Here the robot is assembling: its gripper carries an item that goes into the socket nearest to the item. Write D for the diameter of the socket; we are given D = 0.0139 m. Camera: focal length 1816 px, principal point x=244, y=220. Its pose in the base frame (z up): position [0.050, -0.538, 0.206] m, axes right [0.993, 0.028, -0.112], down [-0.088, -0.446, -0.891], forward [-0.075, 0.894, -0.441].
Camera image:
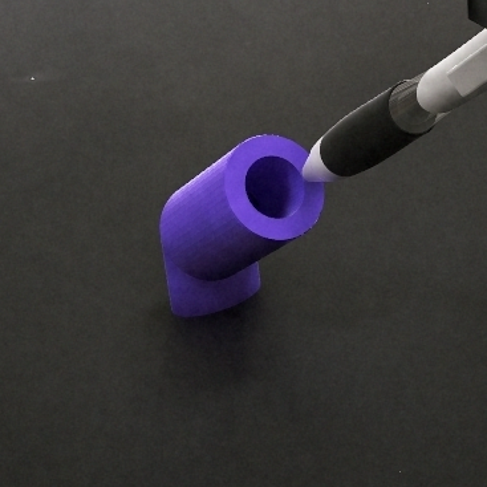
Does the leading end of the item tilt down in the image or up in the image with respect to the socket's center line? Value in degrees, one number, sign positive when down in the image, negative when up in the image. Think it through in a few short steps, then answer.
Leading end at x=310, y=173
50 mm back along its center line: x=406, y=112
If it were straight, that would be at x=416, y=104
The difference has a component of 9.2 px down in the image
At about 4.96 px/mm, that's 9.2 / 4.96 = 1.9 mm
Its tail end leans asin(1.9 / 50) = 2° that way, so its leading end points up in the image
So: -2
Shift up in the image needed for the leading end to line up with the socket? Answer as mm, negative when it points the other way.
-4.0
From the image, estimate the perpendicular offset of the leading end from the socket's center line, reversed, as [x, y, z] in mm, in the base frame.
[-7.5, -5.2, -0.1]
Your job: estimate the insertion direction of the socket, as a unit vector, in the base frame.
[-0.46, 0.68, -0.57]
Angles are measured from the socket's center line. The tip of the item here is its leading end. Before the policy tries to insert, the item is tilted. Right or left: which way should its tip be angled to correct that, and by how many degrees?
Left, 3 degrees
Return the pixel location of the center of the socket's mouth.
x=274, y=187
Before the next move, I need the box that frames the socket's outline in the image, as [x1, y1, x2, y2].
[244, 155, 304, 218]
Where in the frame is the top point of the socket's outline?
x=274, y=156
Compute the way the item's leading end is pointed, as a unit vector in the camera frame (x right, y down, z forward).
[-0.33, 0.21, 0.92]
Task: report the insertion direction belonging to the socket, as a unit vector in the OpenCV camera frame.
[-0.38, 0.24, 0.89]
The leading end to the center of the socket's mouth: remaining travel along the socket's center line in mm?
0.2 mm
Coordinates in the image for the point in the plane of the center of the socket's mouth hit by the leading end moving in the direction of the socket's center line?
x=309, y=173
